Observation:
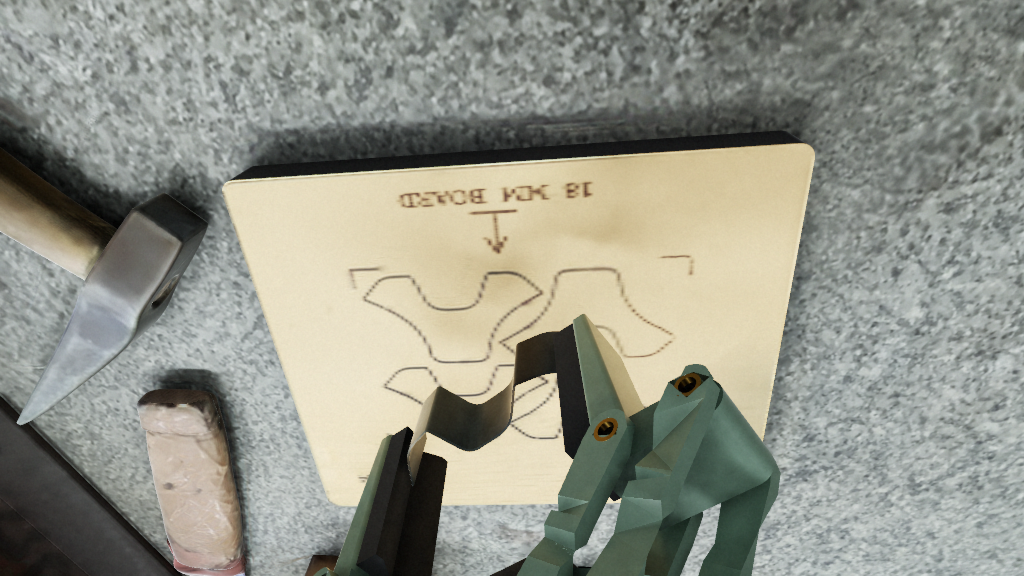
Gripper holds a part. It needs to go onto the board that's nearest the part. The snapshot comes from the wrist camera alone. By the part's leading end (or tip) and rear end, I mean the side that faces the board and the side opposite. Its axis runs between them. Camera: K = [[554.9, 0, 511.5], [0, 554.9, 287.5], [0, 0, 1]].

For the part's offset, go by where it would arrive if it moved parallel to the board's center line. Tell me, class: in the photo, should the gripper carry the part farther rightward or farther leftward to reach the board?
It should carry it farther rightward.
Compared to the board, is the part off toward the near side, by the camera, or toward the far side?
Toward the near side, 15.1 mm.
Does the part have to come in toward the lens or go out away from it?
out
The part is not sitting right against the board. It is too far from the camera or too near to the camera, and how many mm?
Too near to the camera, by 15.1 mm.
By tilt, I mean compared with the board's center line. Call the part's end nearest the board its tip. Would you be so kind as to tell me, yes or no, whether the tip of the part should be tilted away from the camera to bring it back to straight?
No
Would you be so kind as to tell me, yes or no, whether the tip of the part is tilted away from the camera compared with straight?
Yes
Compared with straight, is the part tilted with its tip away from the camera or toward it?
It's tilted with its tip away from the camera.
